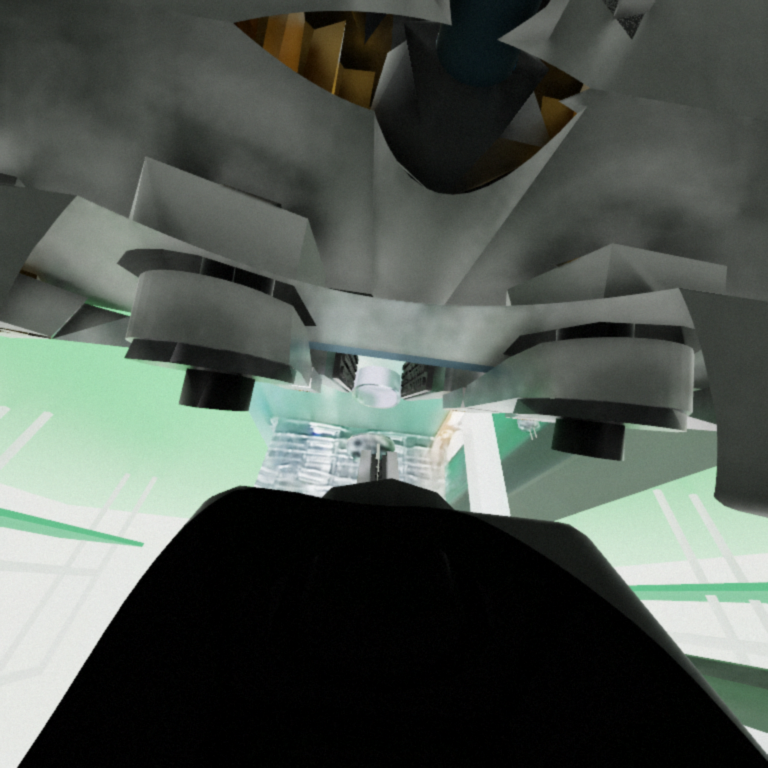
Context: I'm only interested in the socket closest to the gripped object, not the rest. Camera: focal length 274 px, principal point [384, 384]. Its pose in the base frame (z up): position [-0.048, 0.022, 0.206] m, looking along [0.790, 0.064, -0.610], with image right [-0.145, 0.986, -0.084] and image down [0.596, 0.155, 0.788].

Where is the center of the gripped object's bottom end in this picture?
[370, 446]
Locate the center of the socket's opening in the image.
[376, 396]
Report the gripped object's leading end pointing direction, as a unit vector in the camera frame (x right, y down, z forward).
[0.00, -0.62, 0.79]
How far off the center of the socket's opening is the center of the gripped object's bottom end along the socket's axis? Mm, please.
28.8 mm
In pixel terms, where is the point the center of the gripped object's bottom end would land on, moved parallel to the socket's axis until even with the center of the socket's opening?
[376, 398]
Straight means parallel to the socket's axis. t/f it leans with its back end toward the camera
true
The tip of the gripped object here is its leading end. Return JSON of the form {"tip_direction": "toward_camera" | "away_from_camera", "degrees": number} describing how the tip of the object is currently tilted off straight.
{"tip_direction": "away_from_camera", "degrees": 15}
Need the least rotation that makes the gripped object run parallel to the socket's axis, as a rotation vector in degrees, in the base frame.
[3, 15, 0]
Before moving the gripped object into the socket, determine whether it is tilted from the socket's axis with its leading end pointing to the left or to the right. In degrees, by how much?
left, 3 degrees
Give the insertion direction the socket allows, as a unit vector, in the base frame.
[0.00, 0.00, -1.00]
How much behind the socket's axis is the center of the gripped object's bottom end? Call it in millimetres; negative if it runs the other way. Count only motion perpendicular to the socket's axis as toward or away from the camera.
2.0
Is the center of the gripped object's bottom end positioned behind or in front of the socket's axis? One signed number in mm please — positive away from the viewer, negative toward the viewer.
2.0
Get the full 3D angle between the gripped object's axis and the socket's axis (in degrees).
15 degrees
